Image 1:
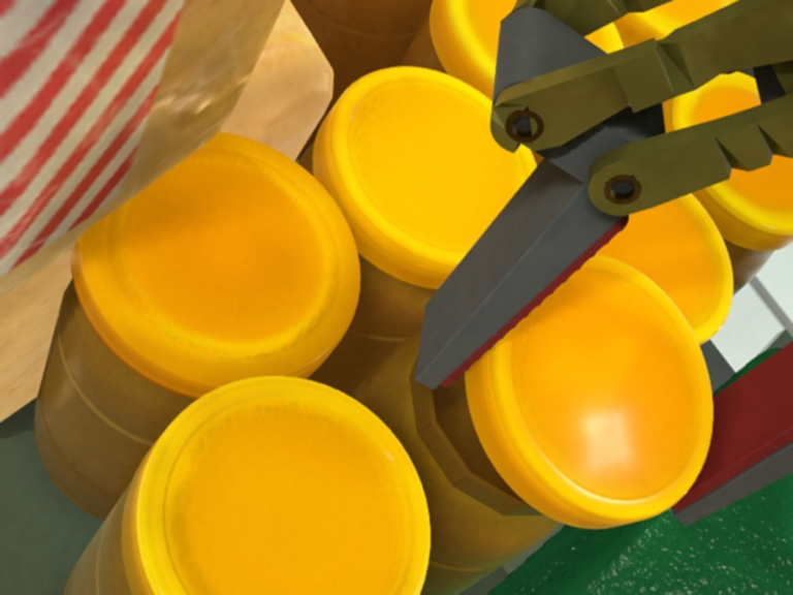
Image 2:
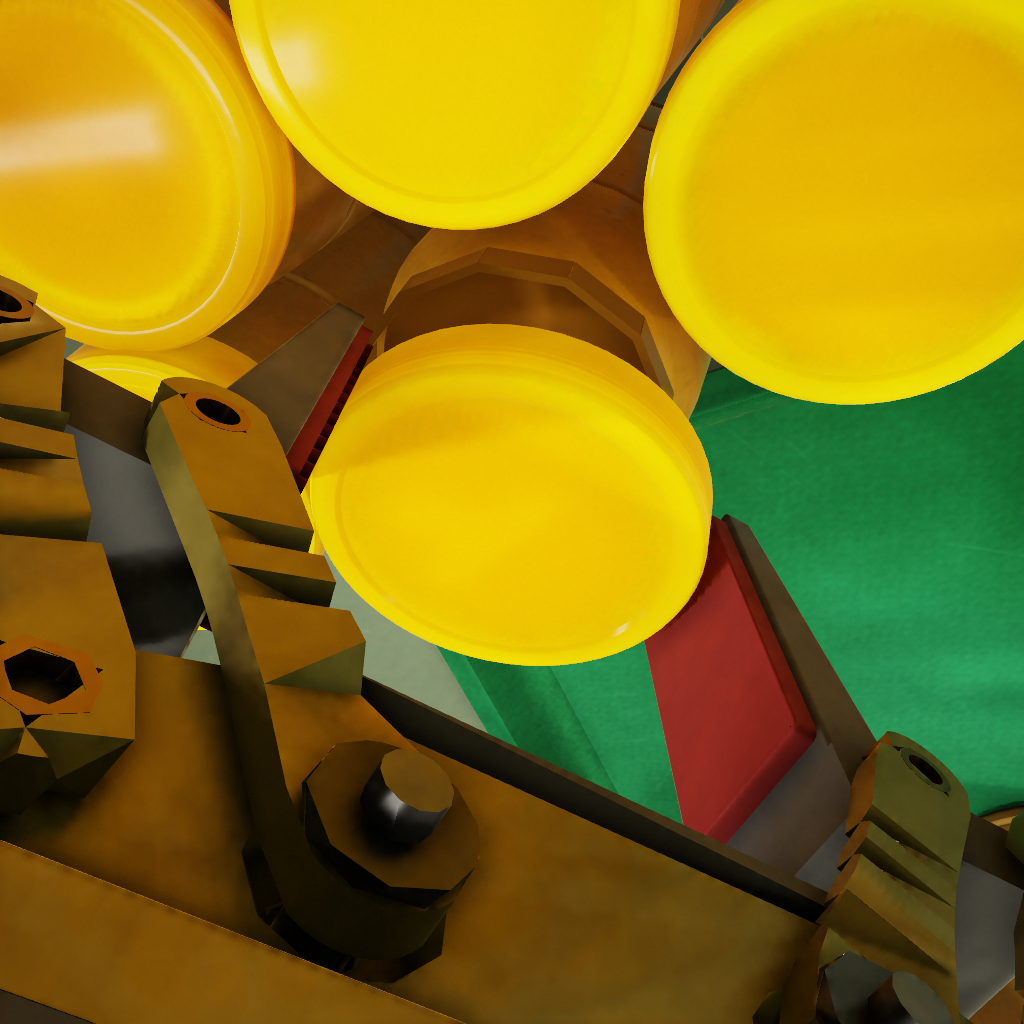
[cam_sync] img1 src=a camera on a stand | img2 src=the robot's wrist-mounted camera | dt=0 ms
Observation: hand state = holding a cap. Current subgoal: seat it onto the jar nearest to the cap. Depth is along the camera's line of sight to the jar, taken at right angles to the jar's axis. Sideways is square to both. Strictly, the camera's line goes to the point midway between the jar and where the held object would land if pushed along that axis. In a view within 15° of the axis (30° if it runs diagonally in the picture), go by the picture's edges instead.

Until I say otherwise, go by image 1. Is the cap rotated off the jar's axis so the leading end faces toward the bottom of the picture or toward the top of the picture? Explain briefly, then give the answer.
Leading end at (580, 391)
10 mm back along its center line: (609, 380)
If it were straight, that would be at (607, 374)
The difference has a component of 7.0 px toward the bottom of the picture
At about 4.85 px/mm, that's 7.0 / 4.85 = 1.4 mm
Its tail end leans asin(1.4 / 10) = 8° that way, so its leading end points toward the top of the picture
Answer: up
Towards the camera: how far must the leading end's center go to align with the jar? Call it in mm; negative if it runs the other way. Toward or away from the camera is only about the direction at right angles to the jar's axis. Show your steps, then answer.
Image 1: leading end at (580, 391), jar at (525, 397)
Image 2: leading end at (514, 492), jar at (505, 420)
Let g be the gap along the axis, d the offset away from image 1's camera, and s the offset downward in image 1
s ≈ 5.7 mm
In image 1 it looks 10.4 mm out along the axis: 0.62 g + 0.78 d - 0.02 s = 10.4
In image 2 it looks 9.3 mm out along the axis: 0.52 g - 0.6 d + 0.61 s = 9.3
Solving: g = 14.0 mm, d = 2.4 mm
Answer: 2.4
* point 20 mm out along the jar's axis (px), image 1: (573, 363)
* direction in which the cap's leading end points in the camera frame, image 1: [-0.46, 0.30, 0.83]
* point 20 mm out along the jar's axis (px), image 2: (476, 486)
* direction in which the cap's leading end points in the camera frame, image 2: [0.17, -0.67, 0.73]
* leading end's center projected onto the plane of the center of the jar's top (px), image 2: (532, 446)
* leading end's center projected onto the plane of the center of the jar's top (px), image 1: (546, 413)
